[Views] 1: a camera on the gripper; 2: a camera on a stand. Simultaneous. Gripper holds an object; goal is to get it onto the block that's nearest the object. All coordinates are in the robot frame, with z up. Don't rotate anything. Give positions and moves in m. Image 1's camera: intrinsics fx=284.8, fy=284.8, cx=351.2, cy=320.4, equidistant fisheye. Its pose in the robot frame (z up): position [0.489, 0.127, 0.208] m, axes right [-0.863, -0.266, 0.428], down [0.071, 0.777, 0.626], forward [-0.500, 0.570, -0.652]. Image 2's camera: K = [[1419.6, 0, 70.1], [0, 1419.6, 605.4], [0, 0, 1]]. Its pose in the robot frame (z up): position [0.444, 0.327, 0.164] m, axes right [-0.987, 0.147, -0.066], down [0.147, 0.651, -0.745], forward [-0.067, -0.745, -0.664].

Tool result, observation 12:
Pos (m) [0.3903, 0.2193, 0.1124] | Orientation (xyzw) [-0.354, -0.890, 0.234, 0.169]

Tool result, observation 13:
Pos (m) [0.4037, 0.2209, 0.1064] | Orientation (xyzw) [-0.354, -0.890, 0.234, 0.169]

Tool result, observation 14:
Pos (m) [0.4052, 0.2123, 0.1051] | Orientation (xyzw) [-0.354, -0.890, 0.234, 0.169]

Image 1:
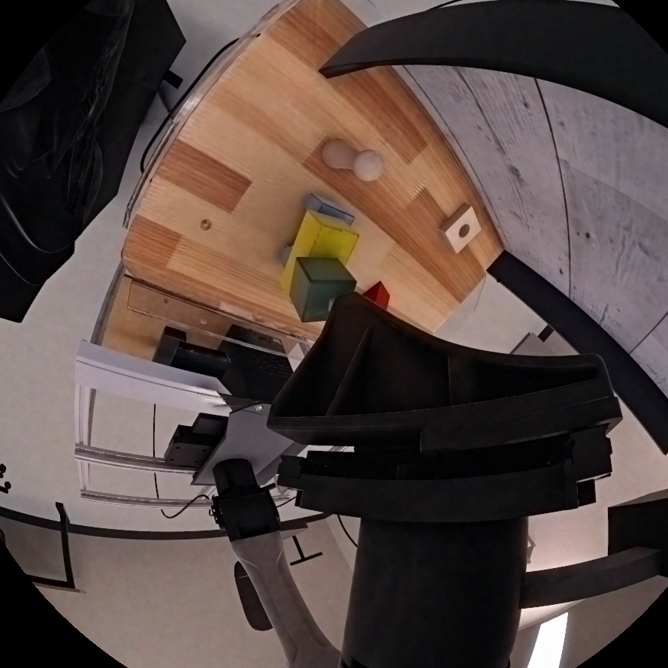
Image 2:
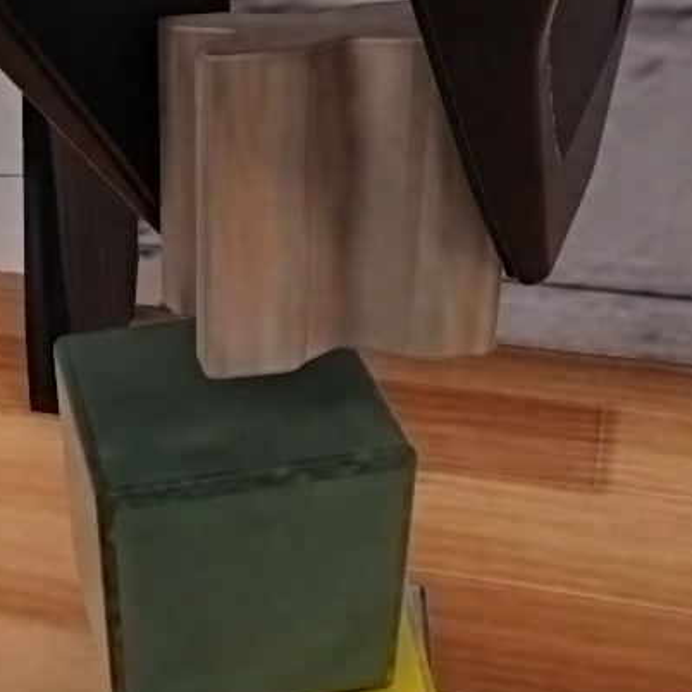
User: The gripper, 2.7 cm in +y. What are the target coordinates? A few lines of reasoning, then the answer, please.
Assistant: Now at [0.4052, 0.2123, 0.1051]
Move by [0.0000, 0.0270, 0.0000]
x: 0.4052 + 0.0000 = 0.4052
y: 0.2123 + 0.0270 = 0.2393
z: 0.1051 + 0.0000 = 0.1051
=> [0.4052, 0.2393, 0.1051]
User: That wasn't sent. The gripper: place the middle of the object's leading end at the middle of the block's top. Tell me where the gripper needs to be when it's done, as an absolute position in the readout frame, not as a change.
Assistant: [0.4127, 0.2080, 0.0970]
